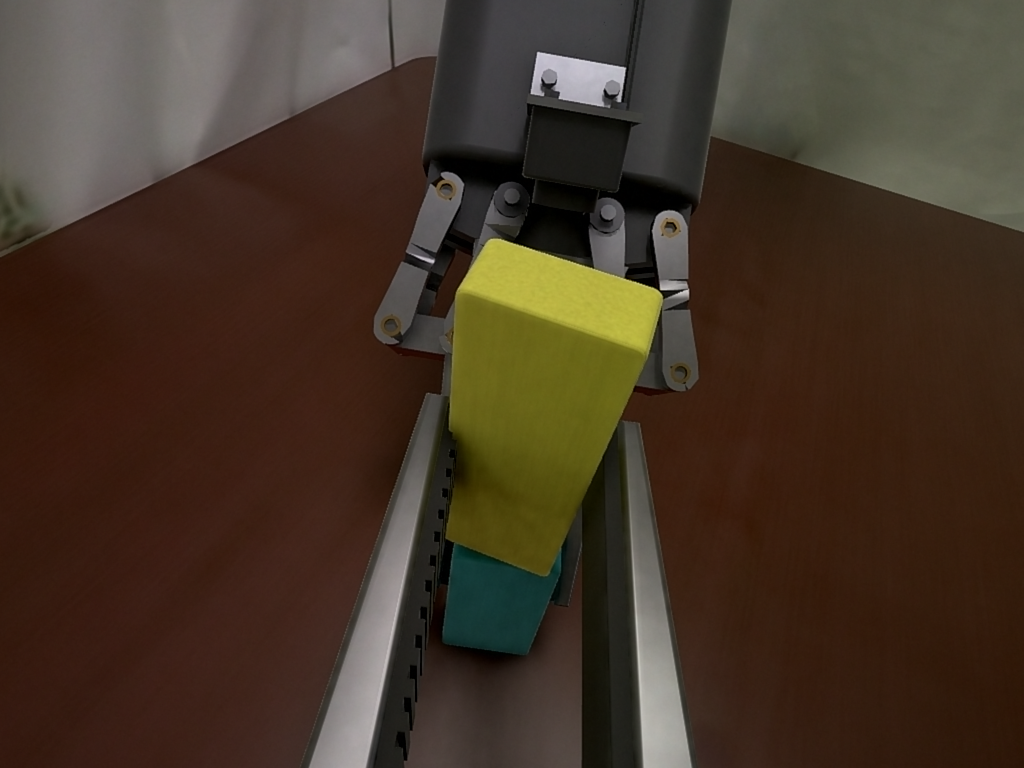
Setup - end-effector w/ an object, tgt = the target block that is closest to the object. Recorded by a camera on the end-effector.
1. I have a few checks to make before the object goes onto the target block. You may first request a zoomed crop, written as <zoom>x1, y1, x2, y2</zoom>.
<zoom>240, 120, 760, 640</zoom>
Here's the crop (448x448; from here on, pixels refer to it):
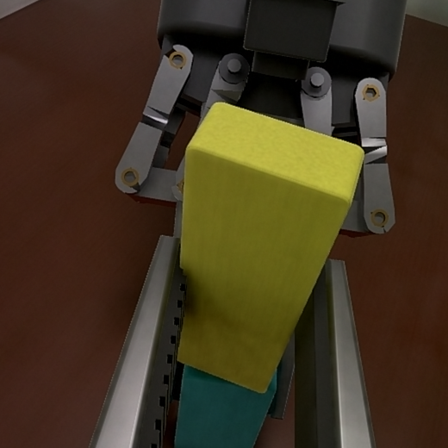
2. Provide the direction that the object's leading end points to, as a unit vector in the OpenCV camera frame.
[-0.11, 0.60, 0.79]
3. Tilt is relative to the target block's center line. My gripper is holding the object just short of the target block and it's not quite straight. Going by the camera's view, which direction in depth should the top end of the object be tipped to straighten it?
Away from the camera
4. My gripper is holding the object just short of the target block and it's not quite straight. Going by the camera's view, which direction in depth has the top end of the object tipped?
Toward the camera
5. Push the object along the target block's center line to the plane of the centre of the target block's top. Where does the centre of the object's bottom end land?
(225, 361)
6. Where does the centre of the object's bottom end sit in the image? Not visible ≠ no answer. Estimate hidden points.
(226, 358)
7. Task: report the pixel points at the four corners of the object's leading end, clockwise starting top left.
(191, 323), (276, 355), (264, 395), (174, 360)
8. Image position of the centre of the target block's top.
(231, 361)
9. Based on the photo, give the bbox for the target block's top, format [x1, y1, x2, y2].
[182, 334, 277, 390]
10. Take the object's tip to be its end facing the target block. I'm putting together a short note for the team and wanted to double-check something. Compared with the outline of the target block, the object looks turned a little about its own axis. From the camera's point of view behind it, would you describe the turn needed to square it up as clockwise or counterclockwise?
Counterclockwise
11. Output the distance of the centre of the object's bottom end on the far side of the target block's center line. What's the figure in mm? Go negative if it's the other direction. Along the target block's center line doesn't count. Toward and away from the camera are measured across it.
0
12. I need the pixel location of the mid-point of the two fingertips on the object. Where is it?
(246, 281)
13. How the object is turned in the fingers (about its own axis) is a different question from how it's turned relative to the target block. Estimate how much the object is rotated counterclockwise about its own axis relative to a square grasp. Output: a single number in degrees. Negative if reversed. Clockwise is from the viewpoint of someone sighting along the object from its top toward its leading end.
-14
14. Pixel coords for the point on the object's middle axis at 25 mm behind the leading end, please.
(235, 320)
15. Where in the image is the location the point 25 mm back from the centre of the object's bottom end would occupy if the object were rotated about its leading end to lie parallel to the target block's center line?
(237, 311)
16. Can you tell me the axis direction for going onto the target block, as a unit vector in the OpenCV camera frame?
[-0.13, 0.68, 0.72]
